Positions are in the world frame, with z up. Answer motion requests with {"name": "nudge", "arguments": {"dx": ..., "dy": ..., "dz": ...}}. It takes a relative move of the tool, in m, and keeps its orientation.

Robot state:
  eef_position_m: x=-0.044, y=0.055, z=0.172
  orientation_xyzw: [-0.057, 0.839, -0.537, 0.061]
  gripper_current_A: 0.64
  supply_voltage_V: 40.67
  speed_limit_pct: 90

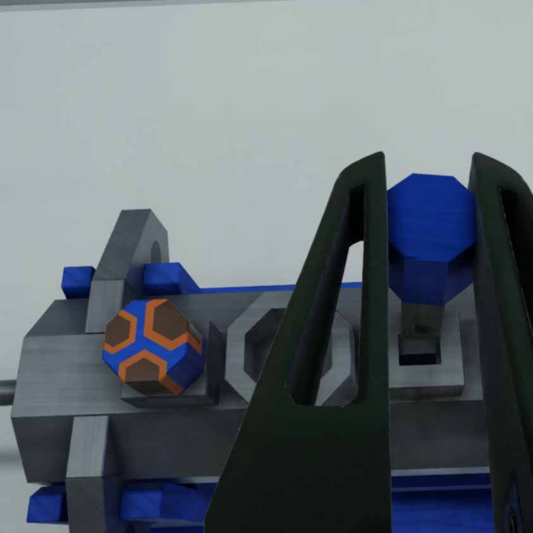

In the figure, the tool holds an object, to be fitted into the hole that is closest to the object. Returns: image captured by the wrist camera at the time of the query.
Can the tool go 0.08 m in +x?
{"name": "nudge", "arguments": {"dx": 0.080, "dy": 0.000, "dz": 0.000}}
